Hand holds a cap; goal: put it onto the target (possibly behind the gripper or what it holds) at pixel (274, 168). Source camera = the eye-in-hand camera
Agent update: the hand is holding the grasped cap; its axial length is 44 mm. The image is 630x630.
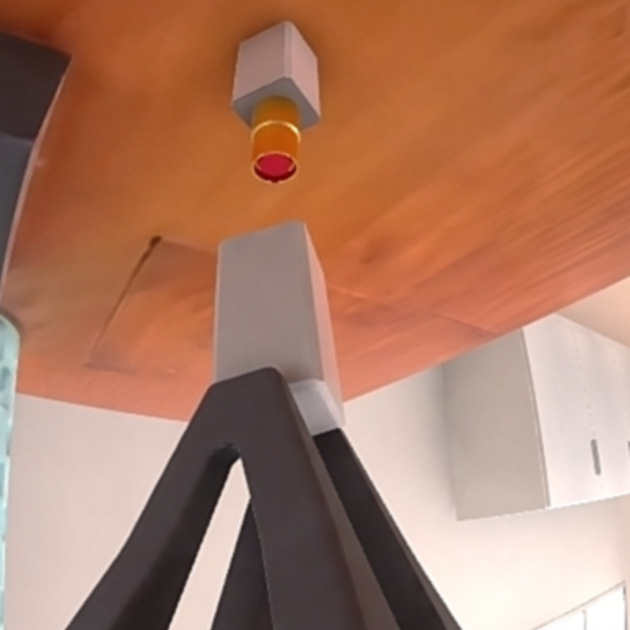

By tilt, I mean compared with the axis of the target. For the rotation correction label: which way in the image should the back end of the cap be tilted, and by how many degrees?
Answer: Left, 3°
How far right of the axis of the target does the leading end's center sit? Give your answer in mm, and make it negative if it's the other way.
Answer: -0.2
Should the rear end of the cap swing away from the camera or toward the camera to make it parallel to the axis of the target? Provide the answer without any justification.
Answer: Away
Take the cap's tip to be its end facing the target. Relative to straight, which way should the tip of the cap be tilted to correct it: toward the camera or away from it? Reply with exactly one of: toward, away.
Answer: toward
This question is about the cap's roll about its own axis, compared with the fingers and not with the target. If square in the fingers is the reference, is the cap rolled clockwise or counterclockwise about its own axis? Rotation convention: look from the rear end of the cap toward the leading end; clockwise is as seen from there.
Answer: Clockwise
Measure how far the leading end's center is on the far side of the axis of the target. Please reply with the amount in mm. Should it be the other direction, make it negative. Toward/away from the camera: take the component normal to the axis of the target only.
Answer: 0.0
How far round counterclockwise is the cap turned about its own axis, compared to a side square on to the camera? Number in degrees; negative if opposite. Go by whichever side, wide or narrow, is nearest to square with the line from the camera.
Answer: +16
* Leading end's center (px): (272, 261)
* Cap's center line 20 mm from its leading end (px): (276, 324)
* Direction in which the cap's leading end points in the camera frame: [-0.09, -0.77, 0.64]
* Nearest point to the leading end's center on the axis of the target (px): (273, 261)
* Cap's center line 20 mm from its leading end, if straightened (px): (272, 336)
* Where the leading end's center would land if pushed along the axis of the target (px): (274, 168)
